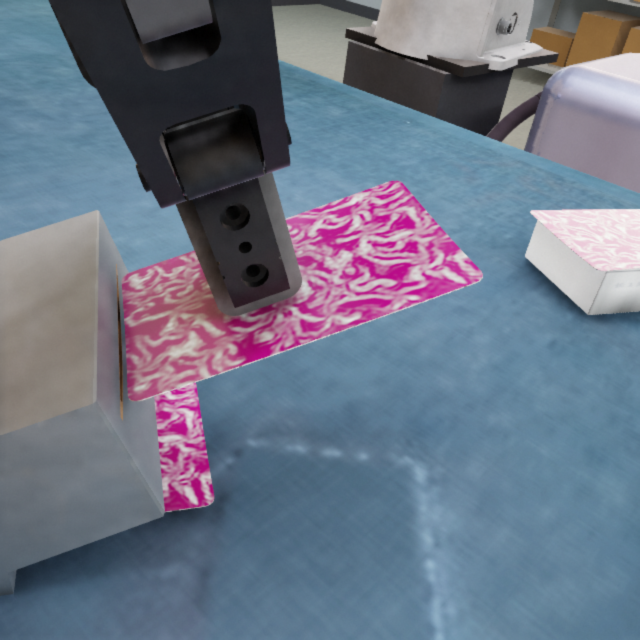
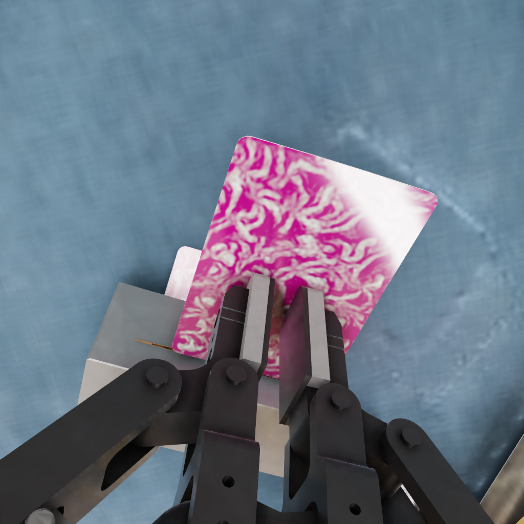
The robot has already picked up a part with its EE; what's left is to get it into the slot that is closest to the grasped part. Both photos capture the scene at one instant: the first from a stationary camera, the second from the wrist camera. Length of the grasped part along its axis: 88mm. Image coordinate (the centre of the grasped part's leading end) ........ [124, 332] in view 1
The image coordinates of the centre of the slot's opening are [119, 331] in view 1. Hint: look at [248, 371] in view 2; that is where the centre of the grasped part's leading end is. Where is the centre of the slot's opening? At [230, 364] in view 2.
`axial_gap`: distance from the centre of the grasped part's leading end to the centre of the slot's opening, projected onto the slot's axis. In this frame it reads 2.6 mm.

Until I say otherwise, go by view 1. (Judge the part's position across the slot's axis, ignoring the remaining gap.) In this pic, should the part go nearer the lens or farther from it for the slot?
Farther
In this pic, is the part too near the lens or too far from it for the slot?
Too near
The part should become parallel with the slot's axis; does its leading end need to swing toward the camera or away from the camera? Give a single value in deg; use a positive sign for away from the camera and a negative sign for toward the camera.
0
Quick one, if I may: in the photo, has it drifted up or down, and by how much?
Down, 0.8 mm
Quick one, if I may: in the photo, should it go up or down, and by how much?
Up, 0.8 mm
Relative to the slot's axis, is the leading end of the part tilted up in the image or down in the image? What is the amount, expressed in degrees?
1° down
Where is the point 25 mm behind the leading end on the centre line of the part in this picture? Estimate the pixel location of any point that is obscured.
[216, 300]
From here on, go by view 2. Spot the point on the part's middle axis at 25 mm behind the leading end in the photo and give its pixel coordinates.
[269, 324]
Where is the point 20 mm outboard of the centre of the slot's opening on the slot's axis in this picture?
[246, 327]
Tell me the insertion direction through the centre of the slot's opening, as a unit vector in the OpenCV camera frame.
[-0.31, 0.74, 0.60]
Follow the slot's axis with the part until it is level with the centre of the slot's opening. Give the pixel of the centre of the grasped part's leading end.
[245, 375]
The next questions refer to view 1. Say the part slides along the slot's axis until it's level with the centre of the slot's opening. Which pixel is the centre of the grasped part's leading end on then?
[115, 335]
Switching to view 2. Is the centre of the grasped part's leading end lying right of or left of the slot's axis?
Right
